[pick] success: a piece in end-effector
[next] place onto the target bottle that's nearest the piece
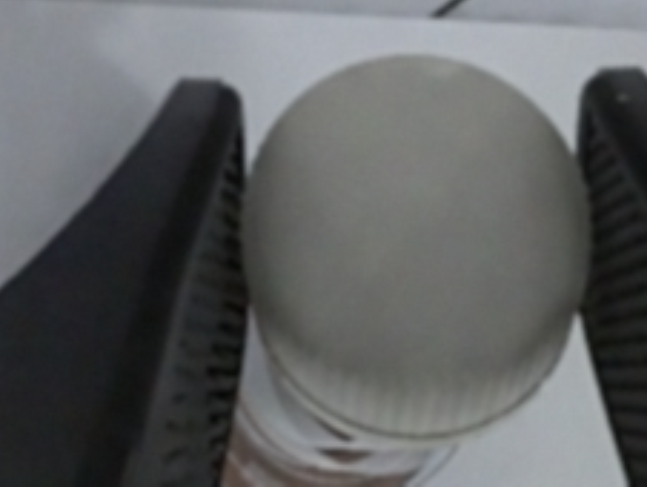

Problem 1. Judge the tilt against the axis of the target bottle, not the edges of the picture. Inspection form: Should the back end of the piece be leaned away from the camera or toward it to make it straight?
The back end should be leaned 15° away from the camera.
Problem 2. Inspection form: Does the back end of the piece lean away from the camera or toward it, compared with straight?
The back end leans 15° toward the camera.
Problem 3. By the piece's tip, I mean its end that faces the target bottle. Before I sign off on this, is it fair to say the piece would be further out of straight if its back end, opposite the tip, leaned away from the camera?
No
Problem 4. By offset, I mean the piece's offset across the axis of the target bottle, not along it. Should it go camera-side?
Yes.
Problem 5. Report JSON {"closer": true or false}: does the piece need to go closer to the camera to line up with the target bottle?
{"closer": true}
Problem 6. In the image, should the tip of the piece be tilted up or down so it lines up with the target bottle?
up
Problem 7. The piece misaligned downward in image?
No
